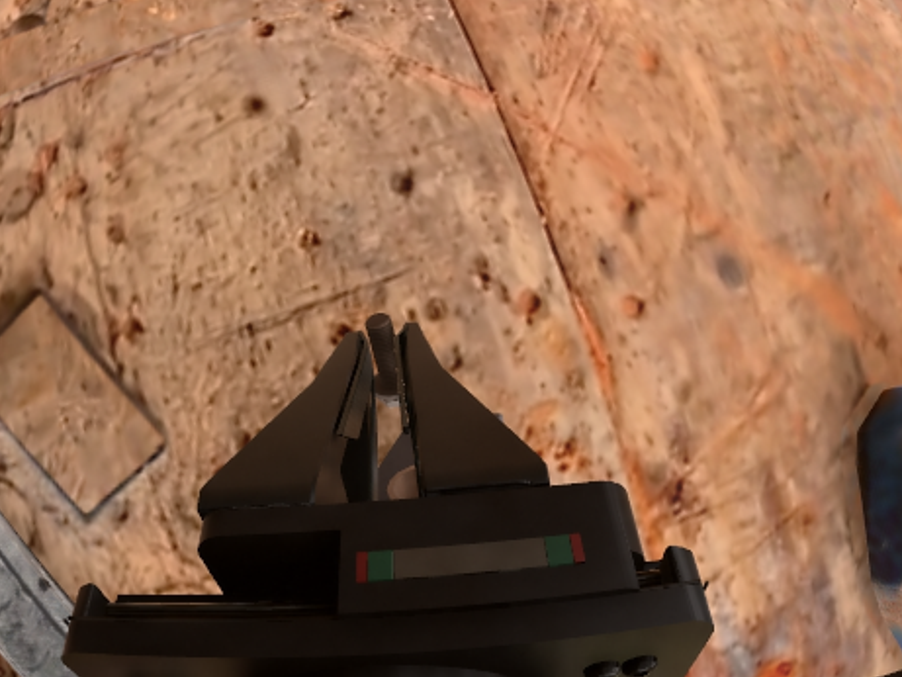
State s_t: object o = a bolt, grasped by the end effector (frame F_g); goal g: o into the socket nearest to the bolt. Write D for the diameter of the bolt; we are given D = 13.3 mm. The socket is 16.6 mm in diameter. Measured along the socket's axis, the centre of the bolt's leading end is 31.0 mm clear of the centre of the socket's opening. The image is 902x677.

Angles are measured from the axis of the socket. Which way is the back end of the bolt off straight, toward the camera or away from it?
Toward the camera, by 7.5°.

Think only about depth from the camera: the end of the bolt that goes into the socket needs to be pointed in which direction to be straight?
Toward the camera
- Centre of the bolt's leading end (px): (397,397)
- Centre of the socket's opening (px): (419,484)
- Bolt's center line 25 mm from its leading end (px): (378,323)
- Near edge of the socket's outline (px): (424,501)
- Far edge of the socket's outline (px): (415,468)
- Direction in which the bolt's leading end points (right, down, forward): [0.20, 0.76, 0.61]
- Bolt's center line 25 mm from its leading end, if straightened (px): (377,317)
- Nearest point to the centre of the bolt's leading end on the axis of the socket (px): (398,398)
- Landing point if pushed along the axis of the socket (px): (419,483)
